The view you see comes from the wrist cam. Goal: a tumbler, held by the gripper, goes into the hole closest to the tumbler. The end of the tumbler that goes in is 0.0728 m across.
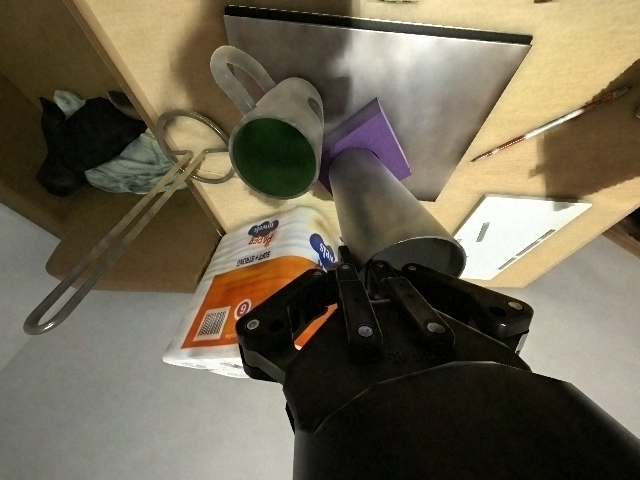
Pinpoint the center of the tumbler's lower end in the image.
[353, 173]

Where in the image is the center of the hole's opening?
[355, 172]

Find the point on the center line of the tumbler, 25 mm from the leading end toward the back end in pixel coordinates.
[357, 180]

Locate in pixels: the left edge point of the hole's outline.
[329, 175]

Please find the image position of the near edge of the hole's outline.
[353, 147]

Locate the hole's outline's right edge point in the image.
[381, 168]

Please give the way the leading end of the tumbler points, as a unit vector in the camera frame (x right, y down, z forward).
[-0.08, -0.64, 0.76]

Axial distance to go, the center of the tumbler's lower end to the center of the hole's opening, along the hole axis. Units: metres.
Unclear from this far: roughly 0.0000 to 0.0320 m. A closer look would settle it.

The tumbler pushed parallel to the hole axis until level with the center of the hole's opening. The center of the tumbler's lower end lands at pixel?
[353, 169]

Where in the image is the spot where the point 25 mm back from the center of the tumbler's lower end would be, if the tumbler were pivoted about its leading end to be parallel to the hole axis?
[354, 183]

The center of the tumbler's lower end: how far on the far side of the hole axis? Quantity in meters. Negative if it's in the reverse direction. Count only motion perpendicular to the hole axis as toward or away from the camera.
-0.0052

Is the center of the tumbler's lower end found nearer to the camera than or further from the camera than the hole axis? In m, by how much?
0.0052 m nearer

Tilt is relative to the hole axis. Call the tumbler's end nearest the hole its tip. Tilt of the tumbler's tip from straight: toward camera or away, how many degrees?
Away, 8°

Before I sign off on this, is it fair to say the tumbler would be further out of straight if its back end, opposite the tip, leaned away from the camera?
No

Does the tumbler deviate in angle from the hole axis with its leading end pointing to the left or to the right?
Left

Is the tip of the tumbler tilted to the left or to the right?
The tip is tilted to the left.
